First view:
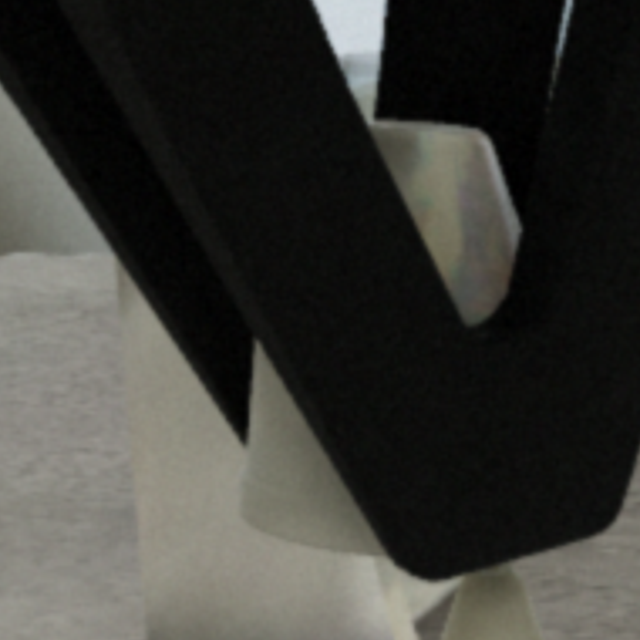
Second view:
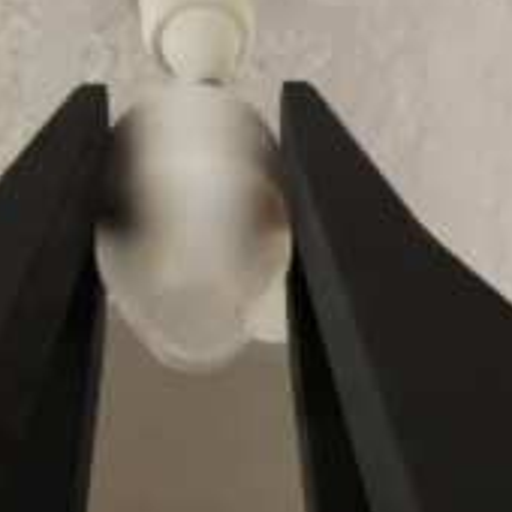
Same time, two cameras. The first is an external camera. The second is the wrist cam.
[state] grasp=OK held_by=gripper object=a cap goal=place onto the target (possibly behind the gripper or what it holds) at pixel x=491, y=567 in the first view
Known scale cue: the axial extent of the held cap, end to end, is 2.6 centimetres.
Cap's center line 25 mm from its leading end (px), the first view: [417, 137]
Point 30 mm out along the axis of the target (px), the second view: [230, 305]
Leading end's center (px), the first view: [381, 522]
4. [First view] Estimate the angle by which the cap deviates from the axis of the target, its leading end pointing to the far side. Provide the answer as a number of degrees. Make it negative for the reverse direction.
-5
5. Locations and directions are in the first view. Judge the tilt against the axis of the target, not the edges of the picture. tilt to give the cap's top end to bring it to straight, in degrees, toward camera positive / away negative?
+5°
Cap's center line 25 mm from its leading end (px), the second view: [197, 322]
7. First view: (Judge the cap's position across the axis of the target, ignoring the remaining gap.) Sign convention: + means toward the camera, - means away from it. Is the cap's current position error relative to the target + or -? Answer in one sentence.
The error is +.
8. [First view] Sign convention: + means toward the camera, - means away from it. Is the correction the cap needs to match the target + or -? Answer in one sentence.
The correction is -.
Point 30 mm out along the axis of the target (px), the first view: [481, 111]
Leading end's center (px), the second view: [191, 165]
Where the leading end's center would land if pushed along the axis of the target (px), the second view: [189, 143]
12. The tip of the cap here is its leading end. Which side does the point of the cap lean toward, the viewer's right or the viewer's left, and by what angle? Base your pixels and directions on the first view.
The viewer's left, 7°
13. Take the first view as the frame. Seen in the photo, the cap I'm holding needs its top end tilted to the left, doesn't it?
Yes
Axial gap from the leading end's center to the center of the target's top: 3.8 mm
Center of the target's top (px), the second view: [207, 88]
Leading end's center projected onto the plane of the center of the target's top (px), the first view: [383, 576]
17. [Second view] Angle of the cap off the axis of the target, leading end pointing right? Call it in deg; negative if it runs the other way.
1
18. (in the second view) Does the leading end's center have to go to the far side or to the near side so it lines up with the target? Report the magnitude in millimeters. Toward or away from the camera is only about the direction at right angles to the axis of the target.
Near side, 6.8 mm
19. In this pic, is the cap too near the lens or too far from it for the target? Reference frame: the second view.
Too far
